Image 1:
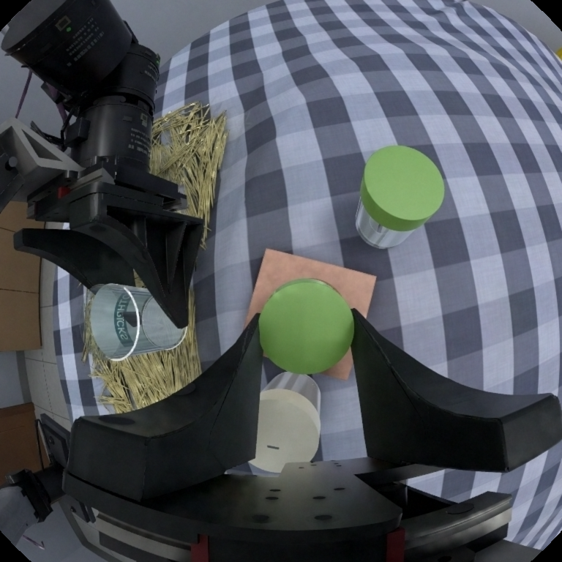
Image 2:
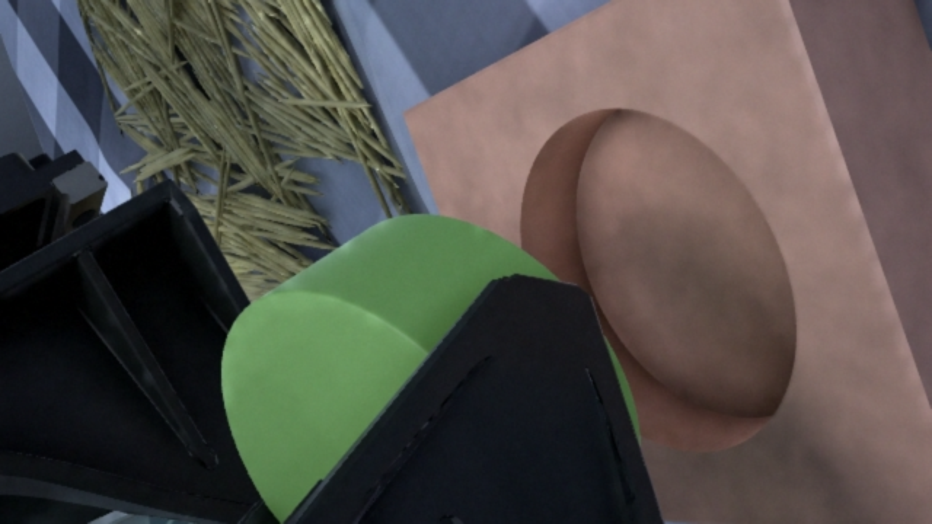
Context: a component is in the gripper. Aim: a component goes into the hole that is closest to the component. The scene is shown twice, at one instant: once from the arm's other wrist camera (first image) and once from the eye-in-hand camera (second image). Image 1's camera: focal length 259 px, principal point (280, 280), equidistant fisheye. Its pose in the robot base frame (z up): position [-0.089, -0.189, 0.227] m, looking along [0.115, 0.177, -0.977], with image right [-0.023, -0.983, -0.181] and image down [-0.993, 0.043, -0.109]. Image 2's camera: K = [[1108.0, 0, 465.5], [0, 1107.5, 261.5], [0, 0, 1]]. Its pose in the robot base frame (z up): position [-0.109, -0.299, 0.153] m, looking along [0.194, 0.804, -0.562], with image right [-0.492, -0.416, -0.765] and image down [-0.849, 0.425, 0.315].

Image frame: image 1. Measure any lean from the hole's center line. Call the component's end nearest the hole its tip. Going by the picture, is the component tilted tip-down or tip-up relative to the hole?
tip-up
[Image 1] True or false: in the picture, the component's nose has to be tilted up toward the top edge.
False
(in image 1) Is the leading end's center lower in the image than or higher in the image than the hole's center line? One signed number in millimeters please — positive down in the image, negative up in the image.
2.2
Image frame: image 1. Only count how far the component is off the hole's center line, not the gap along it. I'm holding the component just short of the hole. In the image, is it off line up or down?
down
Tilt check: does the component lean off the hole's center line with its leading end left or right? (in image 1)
left
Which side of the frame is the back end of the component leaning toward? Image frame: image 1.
Right
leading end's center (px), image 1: (305, 320)
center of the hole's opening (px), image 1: (309, 315)
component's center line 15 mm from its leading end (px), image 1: (305, 327)
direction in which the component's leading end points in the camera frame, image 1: [0.06, -0.10, 0.99]
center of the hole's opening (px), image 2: (642, 285)
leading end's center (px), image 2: (474, 385)
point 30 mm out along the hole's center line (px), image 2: (490, 358)
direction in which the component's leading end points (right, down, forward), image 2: [0.59, -0.44, 0.68]
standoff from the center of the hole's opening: 34.2 mm
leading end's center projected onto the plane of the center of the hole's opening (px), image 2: (649, 298)
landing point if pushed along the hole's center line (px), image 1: (309, 318)
